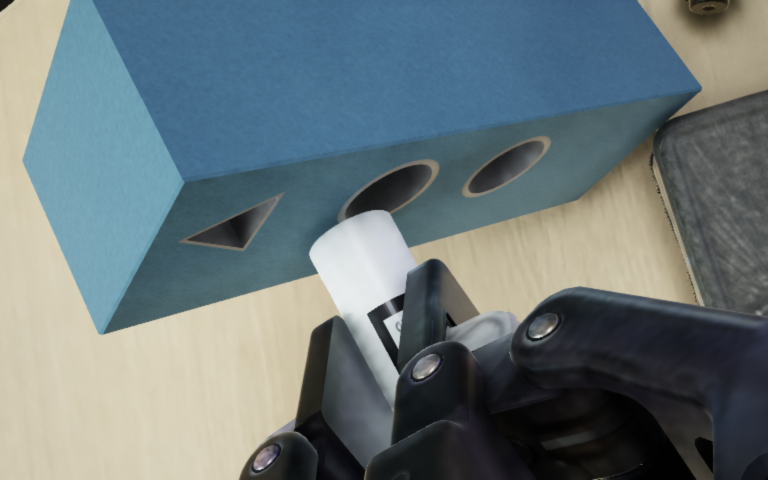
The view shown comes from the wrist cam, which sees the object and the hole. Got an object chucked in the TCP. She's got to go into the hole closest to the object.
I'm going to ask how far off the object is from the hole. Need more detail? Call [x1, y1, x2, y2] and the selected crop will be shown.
[240, 90, 510, 360]
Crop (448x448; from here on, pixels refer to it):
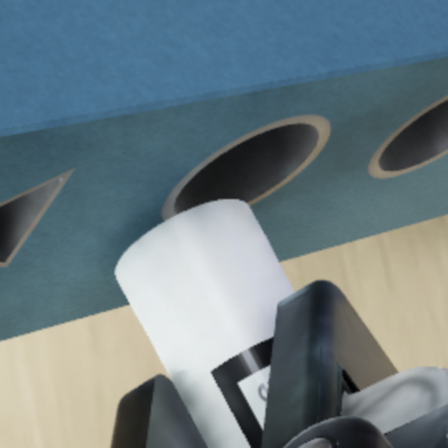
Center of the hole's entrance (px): (247, 172)
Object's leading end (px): (181, 239)
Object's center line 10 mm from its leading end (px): (219, 309)
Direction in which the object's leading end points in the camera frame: [-0.46, -0.84, 0.30]
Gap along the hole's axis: 2.3 mm
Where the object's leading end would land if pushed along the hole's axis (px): (172, 223)
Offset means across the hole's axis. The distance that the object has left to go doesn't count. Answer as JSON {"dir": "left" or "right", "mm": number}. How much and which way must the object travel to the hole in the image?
{"dir": "right", "mm": 10.8}
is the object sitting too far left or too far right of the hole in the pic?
too far left
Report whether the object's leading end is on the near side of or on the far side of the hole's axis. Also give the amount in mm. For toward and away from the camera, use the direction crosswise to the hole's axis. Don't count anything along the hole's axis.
2.5 mm to the far side
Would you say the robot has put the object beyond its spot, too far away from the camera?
Yes
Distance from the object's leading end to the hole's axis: 11.1 mm
